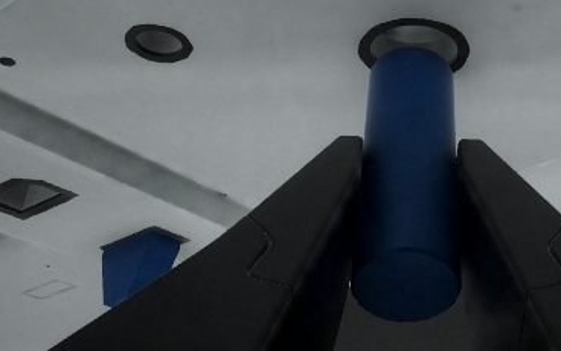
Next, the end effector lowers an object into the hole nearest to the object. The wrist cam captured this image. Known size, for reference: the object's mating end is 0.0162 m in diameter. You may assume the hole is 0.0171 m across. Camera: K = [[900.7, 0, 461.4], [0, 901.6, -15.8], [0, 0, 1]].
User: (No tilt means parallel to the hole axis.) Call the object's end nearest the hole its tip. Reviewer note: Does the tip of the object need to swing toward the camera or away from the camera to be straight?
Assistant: The tip needs to swing 20° toward the camera.
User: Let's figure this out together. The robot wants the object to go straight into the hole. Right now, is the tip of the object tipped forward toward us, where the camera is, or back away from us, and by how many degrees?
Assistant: Back away from us, 20 degrees.
